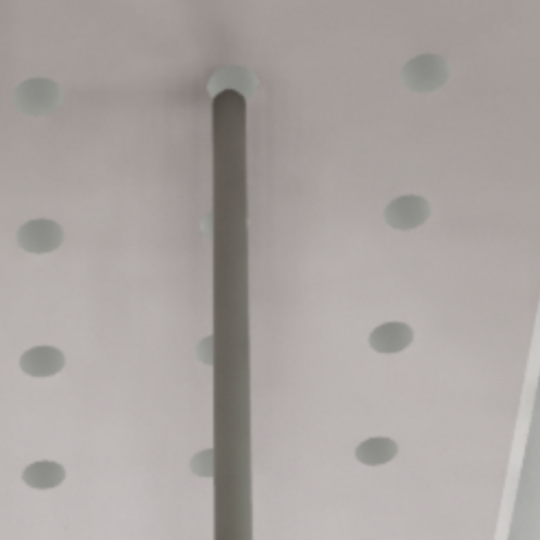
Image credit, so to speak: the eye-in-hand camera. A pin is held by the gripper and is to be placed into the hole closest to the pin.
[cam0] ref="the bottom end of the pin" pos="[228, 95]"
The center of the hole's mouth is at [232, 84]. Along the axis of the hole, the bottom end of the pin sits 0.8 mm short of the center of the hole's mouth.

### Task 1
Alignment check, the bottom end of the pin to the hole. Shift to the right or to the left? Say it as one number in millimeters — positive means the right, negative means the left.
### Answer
0
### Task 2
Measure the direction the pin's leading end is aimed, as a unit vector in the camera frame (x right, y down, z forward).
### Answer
[0.01, -0.77, 0.64]
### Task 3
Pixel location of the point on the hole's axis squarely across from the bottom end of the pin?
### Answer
[234, 95]
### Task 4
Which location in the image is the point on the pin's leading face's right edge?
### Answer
[245, 93]
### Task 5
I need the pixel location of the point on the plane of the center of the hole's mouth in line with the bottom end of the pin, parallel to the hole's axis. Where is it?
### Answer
[227, 84]
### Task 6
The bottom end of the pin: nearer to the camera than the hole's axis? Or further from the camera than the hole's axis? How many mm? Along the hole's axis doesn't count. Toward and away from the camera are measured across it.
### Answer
0 mm
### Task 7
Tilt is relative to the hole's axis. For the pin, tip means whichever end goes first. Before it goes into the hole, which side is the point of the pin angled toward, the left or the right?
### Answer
It's angled toward the right.
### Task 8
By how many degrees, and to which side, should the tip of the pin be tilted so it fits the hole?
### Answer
6.2° to the left
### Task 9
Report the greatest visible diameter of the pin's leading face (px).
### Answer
34
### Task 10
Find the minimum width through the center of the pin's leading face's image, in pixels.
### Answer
25
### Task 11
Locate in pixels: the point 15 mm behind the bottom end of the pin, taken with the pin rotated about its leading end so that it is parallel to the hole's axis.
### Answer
[265, 307]
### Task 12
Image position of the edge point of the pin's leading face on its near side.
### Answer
[226, 82]
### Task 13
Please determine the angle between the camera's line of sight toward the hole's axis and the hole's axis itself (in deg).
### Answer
41.6
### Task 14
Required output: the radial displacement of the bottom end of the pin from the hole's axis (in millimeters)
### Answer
0
